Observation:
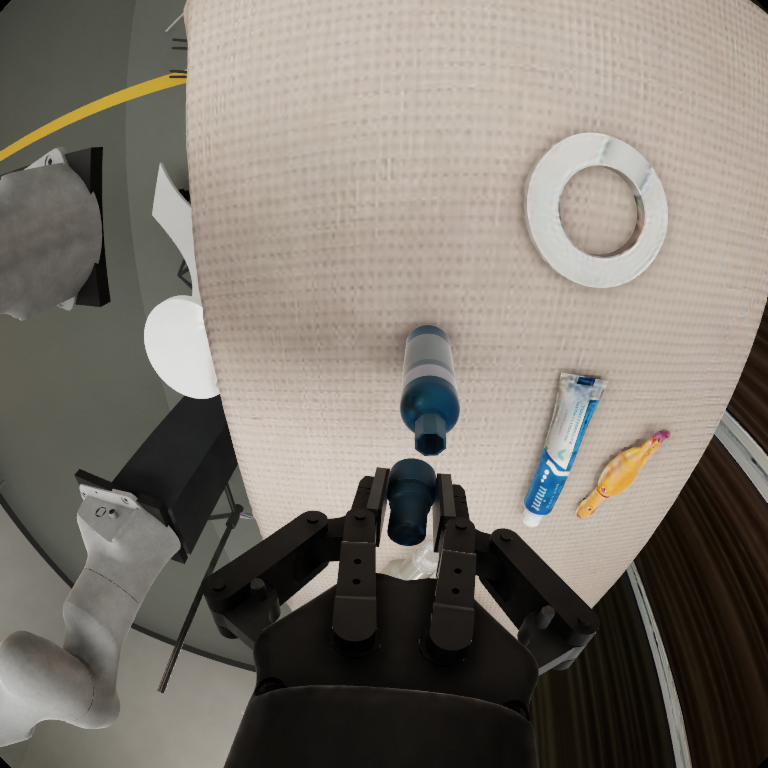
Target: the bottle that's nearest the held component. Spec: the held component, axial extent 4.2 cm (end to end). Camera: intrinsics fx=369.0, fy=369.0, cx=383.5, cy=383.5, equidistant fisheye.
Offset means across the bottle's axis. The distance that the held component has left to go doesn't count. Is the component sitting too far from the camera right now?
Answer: Yes
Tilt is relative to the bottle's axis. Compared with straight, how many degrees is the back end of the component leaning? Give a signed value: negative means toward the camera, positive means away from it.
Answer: -3.2°
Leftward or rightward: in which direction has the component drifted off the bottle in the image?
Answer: Leftward
